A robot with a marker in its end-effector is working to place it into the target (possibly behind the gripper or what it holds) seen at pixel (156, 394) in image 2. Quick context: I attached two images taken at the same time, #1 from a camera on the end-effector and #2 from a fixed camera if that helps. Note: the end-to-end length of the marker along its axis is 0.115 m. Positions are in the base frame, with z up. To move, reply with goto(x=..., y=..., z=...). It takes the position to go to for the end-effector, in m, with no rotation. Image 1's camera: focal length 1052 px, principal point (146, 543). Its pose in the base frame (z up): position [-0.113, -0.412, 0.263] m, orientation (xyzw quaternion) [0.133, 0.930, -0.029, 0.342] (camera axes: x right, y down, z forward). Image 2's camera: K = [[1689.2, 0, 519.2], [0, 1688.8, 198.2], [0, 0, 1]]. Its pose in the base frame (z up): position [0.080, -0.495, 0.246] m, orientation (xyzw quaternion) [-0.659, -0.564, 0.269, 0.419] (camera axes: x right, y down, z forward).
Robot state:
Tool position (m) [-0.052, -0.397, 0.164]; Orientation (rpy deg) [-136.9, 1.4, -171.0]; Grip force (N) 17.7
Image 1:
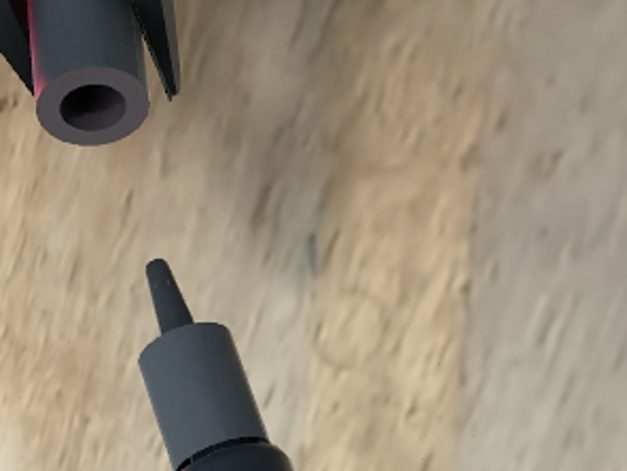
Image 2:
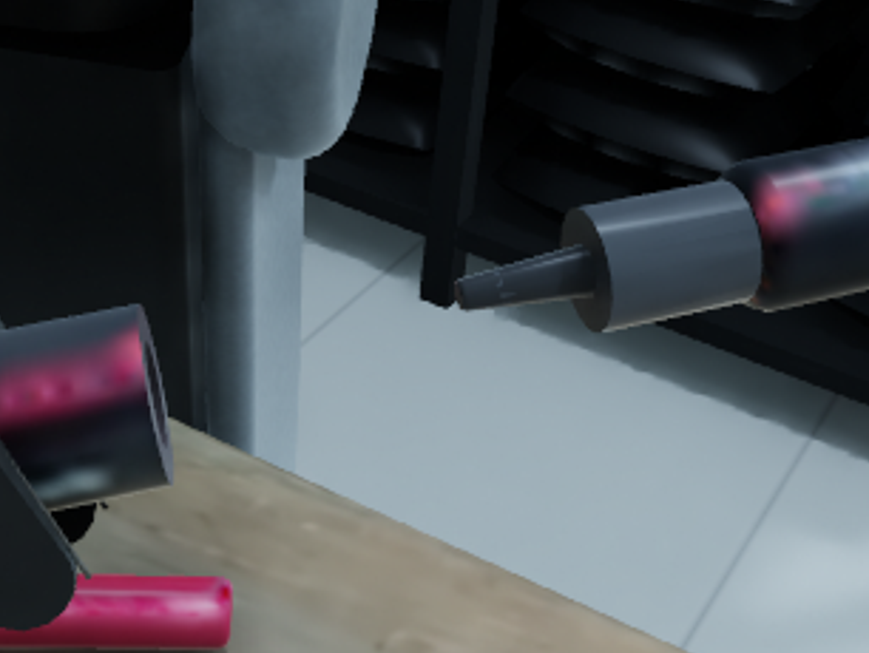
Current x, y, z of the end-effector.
[-0.052, -0.397, 0.164]

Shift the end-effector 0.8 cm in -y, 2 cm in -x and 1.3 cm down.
goto(x=-0.072, y=-0.405, z=0.151)
